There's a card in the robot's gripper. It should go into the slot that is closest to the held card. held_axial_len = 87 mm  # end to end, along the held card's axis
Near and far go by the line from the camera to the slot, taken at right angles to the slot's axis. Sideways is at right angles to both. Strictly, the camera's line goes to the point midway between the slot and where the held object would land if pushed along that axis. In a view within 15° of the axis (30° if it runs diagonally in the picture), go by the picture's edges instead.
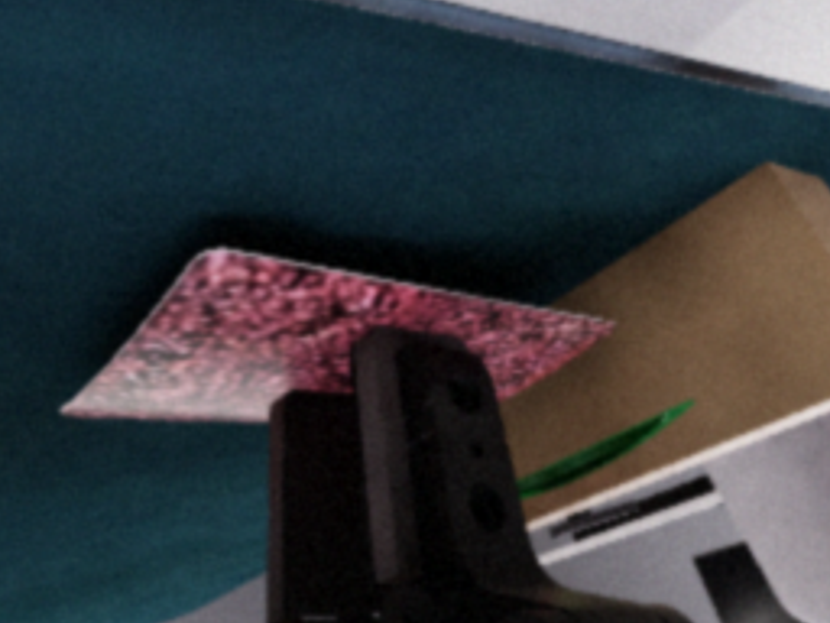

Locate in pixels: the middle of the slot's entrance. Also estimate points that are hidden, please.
[567, 470]
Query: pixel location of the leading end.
[522, 384]
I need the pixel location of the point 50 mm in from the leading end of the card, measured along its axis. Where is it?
[333, 368]
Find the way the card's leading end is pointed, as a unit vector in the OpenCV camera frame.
[0.76, 0.24, 0.60]
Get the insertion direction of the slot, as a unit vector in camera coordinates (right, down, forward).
[0.76, 0.13, 0.63]
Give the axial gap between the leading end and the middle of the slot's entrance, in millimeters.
13 mm
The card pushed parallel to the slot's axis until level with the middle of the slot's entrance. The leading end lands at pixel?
[559, 381]
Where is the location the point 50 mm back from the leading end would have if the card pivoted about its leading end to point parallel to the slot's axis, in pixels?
[332, 401]
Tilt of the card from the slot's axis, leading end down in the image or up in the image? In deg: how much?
down, 6.4°
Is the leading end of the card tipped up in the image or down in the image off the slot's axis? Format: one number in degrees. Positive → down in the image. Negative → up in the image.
+6.4
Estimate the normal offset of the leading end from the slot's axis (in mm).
19 mm
